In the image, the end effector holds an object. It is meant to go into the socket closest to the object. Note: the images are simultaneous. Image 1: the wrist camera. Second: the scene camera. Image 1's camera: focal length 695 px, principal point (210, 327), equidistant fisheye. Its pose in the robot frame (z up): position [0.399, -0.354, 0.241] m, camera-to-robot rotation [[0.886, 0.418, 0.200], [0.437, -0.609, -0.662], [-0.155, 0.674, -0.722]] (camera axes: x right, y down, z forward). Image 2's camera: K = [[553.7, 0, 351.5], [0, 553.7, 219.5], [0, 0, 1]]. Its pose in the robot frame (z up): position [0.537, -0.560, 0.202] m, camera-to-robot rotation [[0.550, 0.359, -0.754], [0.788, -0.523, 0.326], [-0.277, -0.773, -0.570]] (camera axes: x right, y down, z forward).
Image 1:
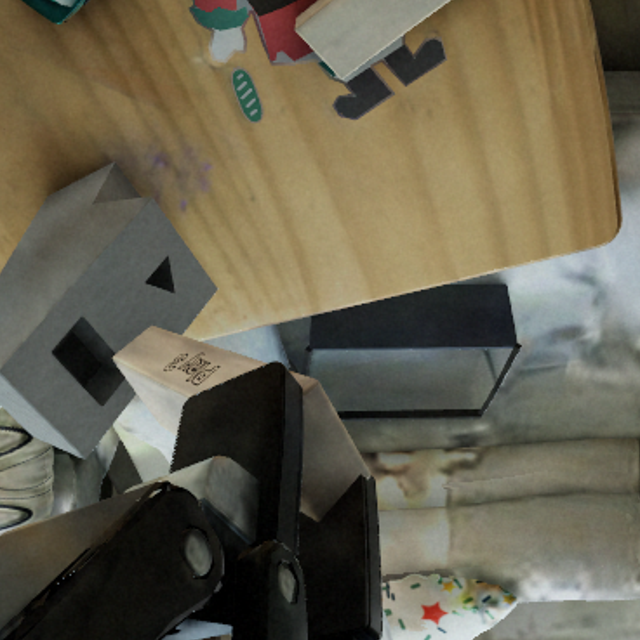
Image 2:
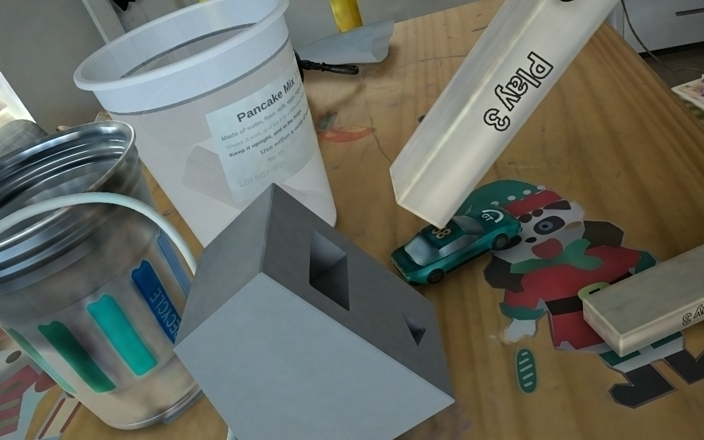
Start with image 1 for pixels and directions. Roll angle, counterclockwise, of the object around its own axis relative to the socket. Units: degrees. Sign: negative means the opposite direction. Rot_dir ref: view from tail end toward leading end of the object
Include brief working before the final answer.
Across its leading end, its midline runs from (136, 393) to (176, 360)
Matched to the socket, that would run from (138, 395) to (174, 357)
So it's rolled about 7° clockwise
So: -7
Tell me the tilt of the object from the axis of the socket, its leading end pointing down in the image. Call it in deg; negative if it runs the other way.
-6
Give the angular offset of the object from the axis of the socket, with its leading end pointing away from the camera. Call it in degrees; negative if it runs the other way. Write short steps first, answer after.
Leading end at (156, 376)
50 mm back along its center line: (248, 421)
If it were straight, that would be at (291, 405)
The difference has a component of 33.7 px toward the camera
At about 3.09 px/mm, that's 33.7 / 3.09 = 10.9 mm
Its tail end leans asin(10.9 / 50) = 13° that way, so its leading end points away from the camera
So: 13
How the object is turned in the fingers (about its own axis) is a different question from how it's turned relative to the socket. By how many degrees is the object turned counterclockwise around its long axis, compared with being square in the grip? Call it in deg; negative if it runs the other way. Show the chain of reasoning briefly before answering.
Across its leading end, its midline runs from (136, 393) to (176, 360)
Square in the fingers, that would run from (138, 395) to (174, 357)
So it's rolled about 8° clockwise
So: -8
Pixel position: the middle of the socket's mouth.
(92, 362)
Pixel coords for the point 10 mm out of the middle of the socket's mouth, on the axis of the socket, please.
(109, 366)
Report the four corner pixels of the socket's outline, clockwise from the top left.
(82, 315), (130, 371), (102, 407), (50, 352)
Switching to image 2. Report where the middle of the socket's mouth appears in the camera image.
(329, 267)
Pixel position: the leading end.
(413, 198)
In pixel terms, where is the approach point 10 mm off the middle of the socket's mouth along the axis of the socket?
(353, 248)
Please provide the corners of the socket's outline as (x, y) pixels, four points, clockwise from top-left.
(311, 227), (346, 253), (349, 312), (308, 284)
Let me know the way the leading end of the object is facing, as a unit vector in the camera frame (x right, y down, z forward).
[-0.53, 0.77, 0.36]
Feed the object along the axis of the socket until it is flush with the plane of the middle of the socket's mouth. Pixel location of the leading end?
(329, 267)
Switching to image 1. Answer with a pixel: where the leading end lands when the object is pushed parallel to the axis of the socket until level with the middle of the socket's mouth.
(91, 362)
